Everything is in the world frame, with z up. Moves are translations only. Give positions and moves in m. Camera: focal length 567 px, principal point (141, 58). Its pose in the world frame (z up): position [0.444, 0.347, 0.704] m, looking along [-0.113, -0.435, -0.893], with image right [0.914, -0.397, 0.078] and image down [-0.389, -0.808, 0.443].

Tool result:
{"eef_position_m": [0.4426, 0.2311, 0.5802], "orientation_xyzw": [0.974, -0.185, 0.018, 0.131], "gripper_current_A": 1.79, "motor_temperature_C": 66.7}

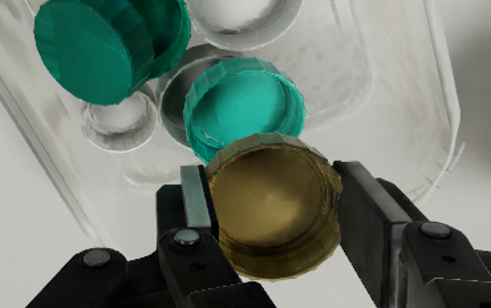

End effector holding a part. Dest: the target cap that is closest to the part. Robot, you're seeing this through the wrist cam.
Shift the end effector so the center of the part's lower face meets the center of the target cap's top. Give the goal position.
[0.4461, 0.2332, 0.5479]
